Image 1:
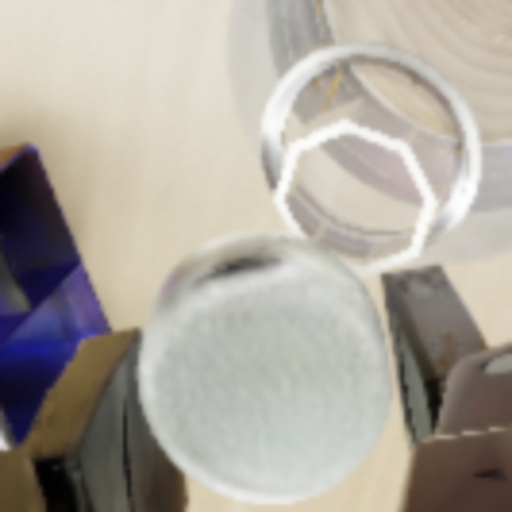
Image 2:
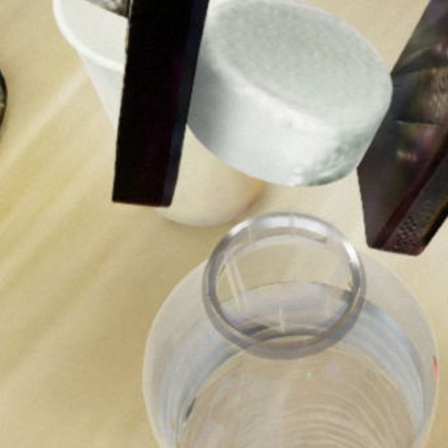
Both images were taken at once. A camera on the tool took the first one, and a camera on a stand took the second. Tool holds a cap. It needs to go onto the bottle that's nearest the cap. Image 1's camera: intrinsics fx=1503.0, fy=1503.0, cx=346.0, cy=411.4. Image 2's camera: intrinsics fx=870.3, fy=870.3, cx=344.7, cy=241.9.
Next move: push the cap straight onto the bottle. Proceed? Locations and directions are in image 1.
Not yet. Swing the cap's tail end 16° to the left and 12° toward the bottom of the picture, pivoting on its leading end. Then slide it straight on.
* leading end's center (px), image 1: (265, 350)
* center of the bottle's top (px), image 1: (354, 200)
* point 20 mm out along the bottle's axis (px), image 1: (309, 268)
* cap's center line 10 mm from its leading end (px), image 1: (262, 379)
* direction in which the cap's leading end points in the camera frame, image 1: [-0.02, -0.33, 0.94]
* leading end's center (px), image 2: (274, 117)
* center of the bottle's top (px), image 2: (286, 255)
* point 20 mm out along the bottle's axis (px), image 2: (282, 182)
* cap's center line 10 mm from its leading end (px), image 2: (296, 56)
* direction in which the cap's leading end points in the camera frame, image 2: [-0.32, 0.66, 0.68]
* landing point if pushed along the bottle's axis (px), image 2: (284, 264)
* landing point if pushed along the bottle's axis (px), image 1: (353, 214)
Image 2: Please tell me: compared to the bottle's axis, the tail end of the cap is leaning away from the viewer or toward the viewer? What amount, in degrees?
8° away
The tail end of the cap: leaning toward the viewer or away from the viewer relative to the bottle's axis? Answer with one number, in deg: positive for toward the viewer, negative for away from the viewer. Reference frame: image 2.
-8
